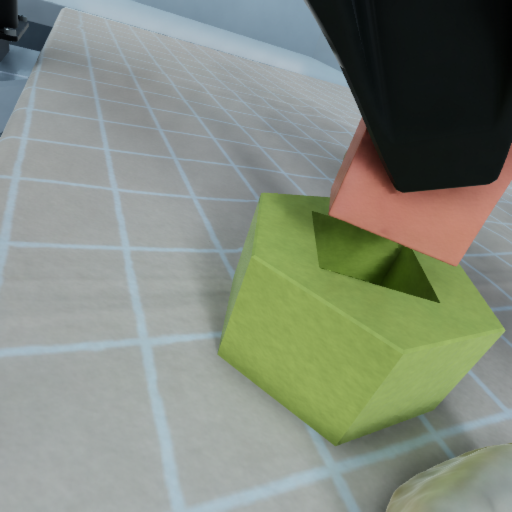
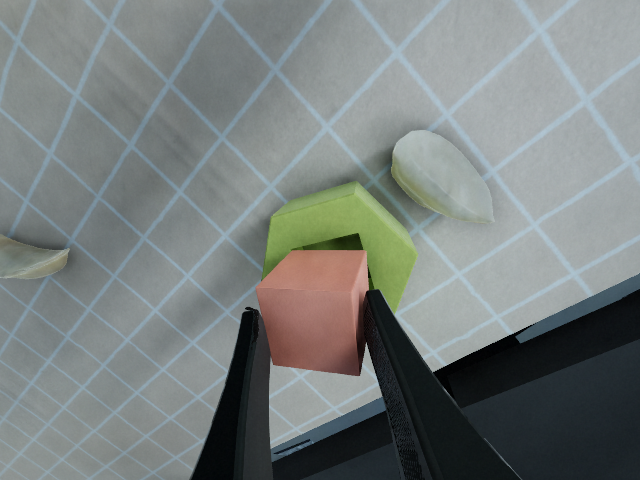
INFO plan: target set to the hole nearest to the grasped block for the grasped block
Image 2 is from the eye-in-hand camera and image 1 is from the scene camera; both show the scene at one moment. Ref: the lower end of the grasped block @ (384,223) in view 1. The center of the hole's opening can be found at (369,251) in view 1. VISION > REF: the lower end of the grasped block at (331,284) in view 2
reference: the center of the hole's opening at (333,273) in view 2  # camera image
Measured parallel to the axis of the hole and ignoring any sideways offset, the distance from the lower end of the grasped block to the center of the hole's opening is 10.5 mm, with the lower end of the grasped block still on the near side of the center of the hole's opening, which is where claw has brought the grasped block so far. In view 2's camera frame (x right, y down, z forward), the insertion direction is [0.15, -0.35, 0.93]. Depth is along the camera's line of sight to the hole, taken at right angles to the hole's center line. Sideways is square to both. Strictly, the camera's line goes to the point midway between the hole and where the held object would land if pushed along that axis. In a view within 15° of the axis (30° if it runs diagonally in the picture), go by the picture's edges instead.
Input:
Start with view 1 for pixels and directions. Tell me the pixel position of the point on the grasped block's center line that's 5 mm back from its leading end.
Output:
(392,207)
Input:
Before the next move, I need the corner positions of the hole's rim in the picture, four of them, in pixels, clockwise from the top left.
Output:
(311,210), (407,239), (441,303), (318,267)
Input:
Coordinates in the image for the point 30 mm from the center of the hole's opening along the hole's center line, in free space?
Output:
(418,161)
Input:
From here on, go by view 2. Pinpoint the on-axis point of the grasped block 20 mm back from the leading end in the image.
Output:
(319,308)
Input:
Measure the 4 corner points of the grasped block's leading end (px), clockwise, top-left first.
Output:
(291,249), (366,249), (371,318), (302,313)
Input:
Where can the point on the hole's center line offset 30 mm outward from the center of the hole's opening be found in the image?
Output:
(325,308)
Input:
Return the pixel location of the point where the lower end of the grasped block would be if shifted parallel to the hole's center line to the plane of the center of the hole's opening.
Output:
(333,273)
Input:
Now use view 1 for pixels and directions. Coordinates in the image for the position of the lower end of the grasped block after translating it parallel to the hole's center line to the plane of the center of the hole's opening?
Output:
(368,251)
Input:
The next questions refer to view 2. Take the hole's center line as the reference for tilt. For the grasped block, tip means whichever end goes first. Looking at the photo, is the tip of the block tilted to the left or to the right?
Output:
To the right.
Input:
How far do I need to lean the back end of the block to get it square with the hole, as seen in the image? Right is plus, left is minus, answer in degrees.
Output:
8°
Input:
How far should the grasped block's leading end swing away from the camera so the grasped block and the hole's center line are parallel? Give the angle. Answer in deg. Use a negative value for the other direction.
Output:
2
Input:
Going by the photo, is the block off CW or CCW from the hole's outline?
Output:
It's off 11° CW.
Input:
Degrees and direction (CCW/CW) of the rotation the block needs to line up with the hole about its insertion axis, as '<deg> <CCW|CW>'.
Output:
11 CCW
